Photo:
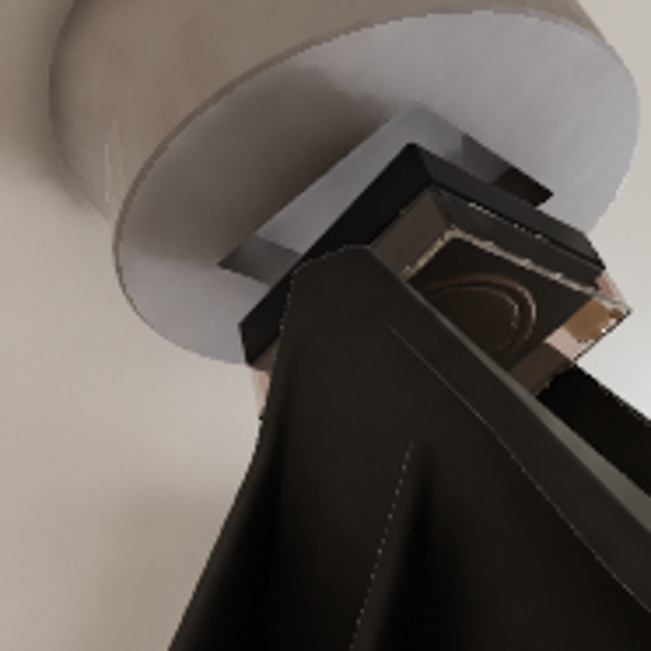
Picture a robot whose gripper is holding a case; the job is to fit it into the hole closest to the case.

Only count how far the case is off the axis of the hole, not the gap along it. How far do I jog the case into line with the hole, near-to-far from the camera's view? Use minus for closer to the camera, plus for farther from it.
+2 mm

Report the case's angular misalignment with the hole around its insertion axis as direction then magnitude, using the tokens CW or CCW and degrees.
CCW 6.2

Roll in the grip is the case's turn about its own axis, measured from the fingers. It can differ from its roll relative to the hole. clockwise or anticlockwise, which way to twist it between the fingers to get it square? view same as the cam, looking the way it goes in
clockwise

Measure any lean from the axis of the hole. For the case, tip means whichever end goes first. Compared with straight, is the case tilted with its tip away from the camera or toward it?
It's tilted with its tip away from the camera.

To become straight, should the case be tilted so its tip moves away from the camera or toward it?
It should be tilted so its tip moves toward the camera.
